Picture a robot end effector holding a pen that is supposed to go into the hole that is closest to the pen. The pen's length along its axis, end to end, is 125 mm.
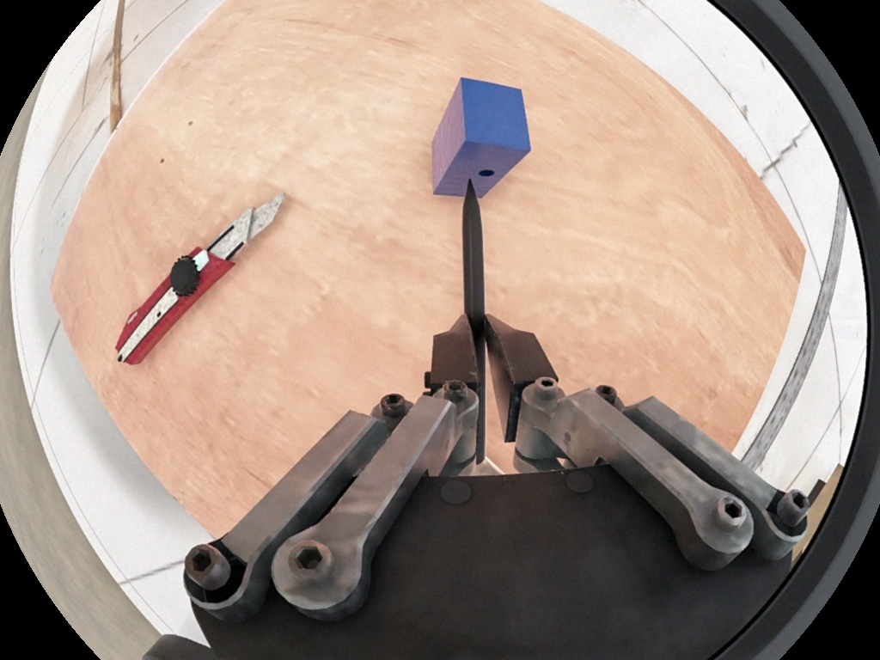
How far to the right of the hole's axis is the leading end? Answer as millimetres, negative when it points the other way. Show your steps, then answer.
Leading end at [469, 178], hole at [486, 173]
Gap along the axis ≈ 4.4 mm
Pushed straight in, it lands at [469, 170]
Its miss has a component of 16.9 px to the left
Scale that way ≈ 2.22 px/mm
Offset = 16.9 / 2.22 = 7.6 mm
Final answer: -7.6
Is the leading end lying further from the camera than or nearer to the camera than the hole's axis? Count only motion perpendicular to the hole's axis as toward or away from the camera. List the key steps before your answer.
Leading end at [469, 178], hole at [486, 173]
Gap along the axis ≈ 4.4 mm
Pushed straight in, it lands at [469, 170]
Its miss has a component of 3.9 px nearer to the camera
Scale that way ≈ 0.93 px/mm
Offset = 3.9 / 0.93 = 4.2 mm
Final answer: Nearer
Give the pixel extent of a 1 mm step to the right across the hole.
2.2
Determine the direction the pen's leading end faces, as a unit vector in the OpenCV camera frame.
[-0.02, -1.00, -0.03]
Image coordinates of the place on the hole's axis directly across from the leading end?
[487, 181]
